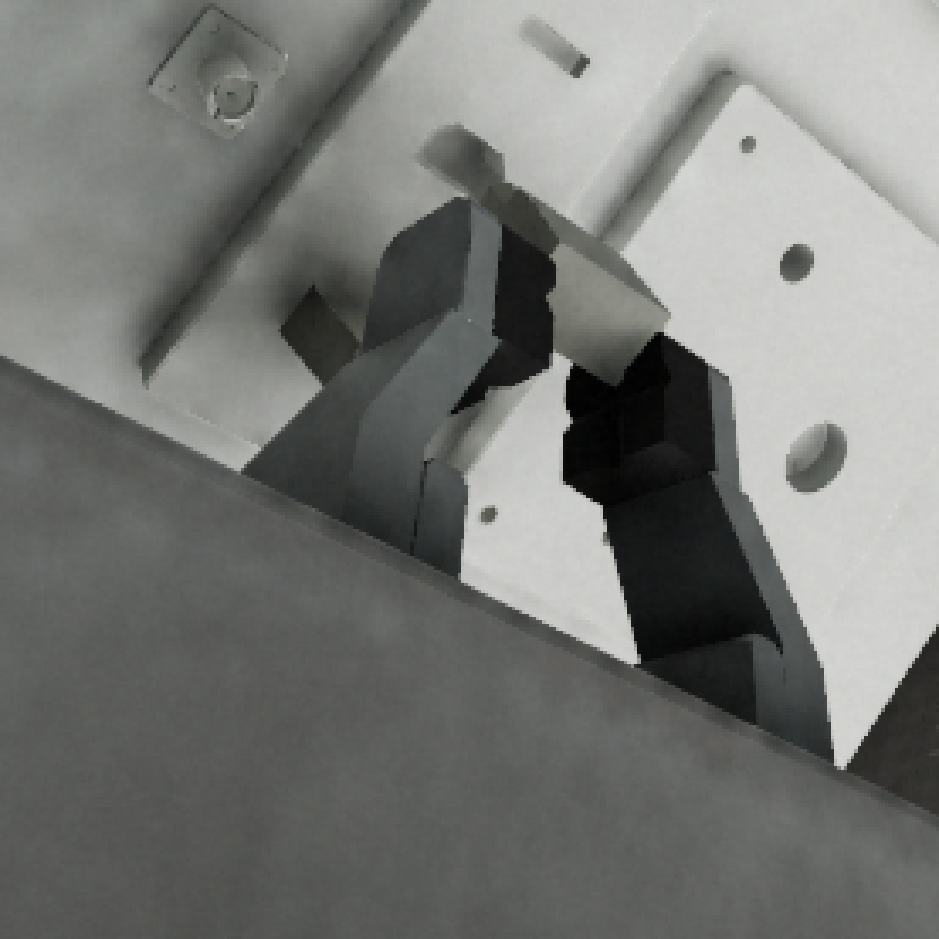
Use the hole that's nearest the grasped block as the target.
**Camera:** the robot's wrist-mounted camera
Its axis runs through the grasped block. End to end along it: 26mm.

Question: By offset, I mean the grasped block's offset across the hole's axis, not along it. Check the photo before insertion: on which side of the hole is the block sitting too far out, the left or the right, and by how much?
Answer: The left, 4 mm
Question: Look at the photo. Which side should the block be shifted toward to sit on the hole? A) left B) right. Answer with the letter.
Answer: B
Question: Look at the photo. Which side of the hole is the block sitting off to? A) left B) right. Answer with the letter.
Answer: A
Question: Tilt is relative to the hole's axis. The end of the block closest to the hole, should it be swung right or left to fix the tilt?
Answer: It should be swung left.
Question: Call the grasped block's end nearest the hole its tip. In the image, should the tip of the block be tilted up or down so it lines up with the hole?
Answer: down
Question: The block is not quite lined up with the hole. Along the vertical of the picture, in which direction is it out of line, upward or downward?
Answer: Upward
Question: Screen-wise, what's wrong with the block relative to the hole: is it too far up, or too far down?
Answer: It's too far up on the screen.
